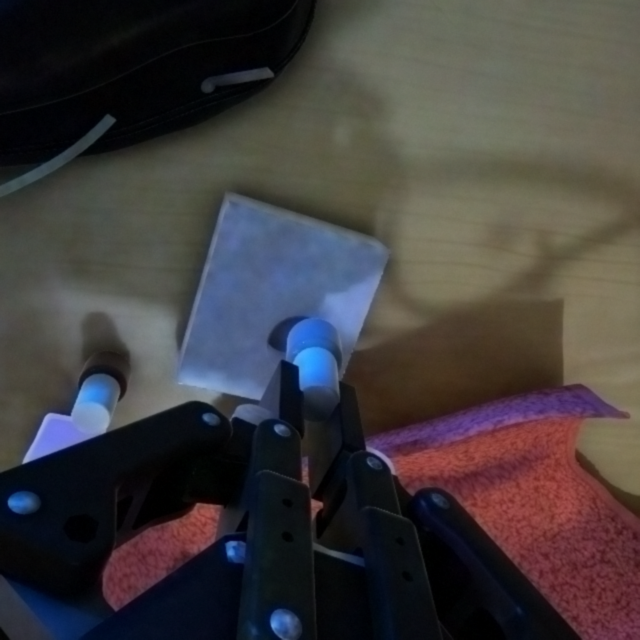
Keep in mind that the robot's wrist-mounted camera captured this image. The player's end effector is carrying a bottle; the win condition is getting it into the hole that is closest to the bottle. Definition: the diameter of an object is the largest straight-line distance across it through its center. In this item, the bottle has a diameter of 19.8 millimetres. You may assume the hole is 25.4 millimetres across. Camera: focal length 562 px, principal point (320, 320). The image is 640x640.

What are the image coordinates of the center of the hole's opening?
(297, 344)
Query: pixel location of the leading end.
(313, 340)
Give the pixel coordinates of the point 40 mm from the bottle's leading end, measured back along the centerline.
(316, 400)
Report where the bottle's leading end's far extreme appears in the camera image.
(322, 362)
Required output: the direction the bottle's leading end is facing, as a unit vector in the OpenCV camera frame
[-0.03, -0.42, 0.90]
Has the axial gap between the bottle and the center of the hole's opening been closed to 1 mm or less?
No
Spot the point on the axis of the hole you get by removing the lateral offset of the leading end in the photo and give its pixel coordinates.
(306, 369)
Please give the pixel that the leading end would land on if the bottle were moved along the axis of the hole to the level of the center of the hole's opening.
(303, 318)
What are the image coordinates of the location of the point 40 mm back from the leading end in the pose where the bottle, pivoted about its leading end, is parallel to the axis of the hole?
(336, 391)
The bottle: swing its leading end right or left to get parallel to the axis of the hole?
Left
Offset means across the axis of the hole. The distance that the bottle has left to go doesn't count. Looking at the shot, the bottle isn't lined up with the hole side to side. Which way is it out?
Right
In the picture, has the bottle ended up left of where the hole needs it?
No
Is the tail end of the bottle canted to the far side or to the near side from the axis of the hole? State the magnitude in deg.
Far side, 1 degree
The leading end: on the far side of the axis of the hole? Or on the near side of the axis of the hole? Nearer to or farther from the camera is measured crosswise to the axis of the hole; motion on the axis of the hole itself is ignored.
Near side
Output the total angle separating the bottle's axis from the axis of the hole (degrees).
10 degrees
